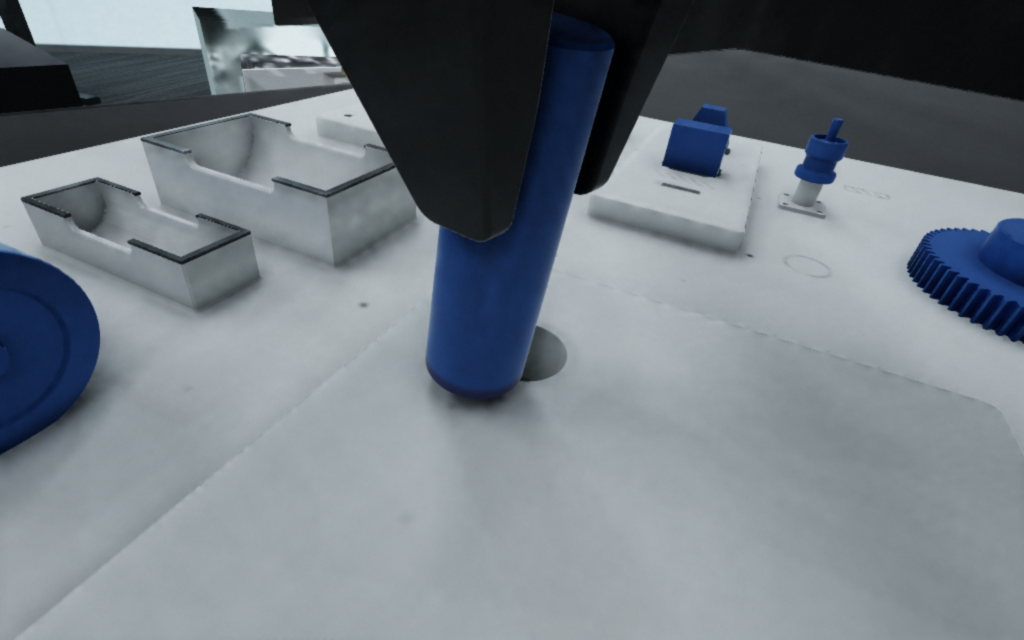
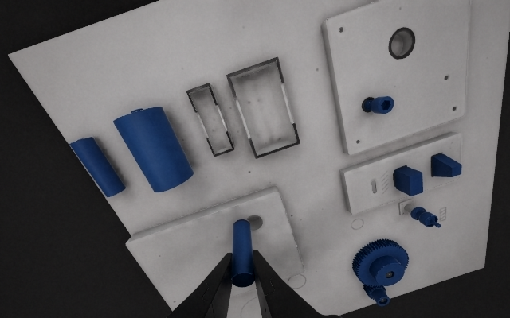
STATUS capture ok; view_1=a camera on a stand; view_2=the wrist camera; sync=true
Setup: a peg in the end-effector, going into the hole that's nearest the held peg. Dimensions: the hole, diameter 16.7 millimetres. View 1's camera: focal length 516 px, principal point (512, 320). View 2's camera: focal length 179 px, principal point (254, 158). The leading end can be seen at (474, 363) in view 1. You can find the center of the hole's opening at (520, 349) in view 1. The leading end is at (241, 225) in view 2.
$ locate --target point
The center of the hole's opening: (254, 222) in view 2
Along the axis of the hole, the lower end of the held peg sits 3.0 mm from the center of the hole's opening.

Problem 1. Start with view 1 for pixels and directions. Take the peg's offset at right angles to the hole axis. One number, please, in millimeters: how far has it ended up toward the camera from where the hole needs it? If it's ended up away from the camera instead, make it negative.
+8.8 mm
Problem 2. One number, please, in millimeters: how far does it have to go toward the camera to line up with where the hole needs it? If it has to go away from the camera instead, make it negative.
-8.8 mm
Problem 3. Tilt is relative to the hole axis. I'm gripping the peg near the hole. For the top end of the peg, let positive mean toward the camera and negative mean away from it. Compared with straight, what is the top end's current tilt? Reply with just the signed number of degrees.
4.6
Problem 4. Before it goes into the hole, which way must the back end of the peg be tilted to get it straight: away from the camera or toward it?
The back end must be tilted 4.6° away from the camera.
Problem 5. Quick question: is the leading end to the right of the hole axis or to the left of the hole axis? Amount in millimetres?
7.7 mm left
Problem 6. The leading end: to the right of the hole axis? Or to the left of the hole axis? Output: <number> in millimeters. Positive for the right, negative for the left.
-7.7
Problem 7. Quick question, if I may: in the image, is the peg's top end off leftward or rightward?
It is off 5.4° rightward.
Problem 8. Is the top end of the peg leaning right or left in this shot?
Right.
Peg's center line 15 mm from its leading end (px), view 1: (488, 291)
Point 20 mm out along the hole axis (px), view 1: (534, 251)
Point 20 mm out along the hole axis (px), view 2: (256, 237)
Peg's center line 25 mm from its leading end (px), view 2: (242, 248)
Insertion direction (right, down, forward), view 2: [-0.09, -0.29, 0.95]
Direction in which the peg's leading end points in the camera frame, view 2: [-0.09, -0.41, 0.91]
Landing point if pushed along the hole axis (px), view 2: (241, 223)
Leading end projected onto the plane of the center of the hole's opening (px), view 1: (473, 377)
